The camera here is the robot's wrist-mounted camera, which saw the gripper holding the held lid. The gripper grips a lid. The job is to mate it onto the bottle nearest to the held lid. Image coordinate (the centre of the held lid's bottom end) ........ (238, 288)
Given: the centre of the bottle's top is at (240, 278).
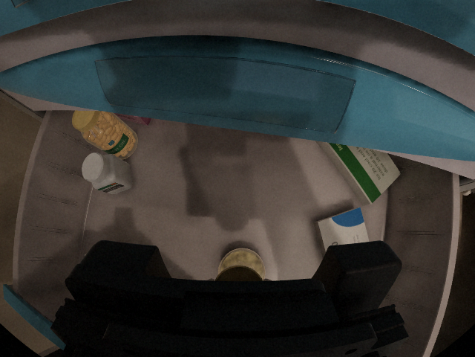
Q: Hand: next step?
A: Swing the lid's back end 4° left and 5° down in the image, pivoting on its leading end. Then slide it straight on.
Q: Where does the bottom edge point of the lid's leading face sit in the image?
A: (238, 311)
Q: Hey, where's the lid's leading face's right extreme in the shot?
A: (263, 287)
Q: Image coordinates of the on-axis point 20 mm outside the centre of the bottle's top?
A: (239, 283)
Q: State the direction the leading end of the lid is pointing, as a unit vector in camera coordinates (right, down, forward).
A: [-0.01, 0.29, 0.96]
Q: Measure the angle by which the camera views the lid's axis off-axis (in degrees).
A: 11°
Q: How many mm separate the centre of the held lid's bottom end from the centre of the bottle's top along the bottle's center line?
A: Hard to tell from nearly end-on: roughly 25 to 47 mm. A side view would help.
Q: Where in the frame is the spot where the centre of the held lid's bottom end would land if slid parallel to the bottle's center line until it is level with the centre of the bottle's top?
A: (240, 277)
